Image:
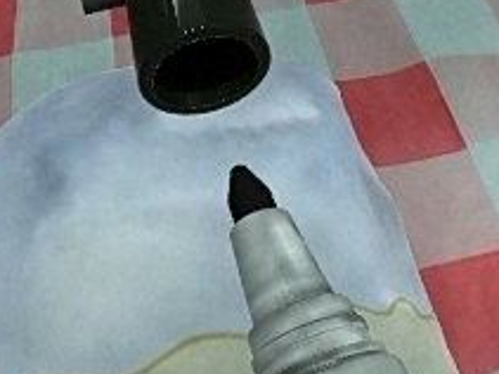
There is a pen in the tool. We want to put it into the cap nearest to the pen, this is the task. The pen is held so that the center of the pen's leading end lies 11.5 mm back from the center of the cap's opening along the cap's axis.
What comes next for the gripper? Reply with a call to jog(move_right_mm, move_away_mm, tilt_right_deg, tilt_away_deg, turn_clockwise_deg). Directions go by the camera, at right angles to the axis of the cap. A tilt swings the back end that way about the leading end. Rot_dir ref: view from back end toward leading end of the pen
jog(-0.5, -3.2, -3, 1, 0)
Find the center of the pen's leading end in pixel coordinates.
(237, 168)
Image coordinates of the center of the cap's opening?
(206, 74)
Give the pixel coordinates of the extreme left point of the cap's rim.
(154, 90)
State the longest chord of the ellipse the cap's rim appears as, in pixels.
107
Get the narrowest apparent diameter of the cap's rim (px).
65
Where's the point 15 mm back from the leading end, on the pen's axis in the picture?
(283, 285)
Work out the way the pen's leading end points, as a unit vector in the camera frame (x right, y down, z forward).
[-0.43, -0.79, 0.43]
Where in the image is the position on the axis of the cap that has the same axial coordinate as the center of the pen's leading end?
(229, 155)
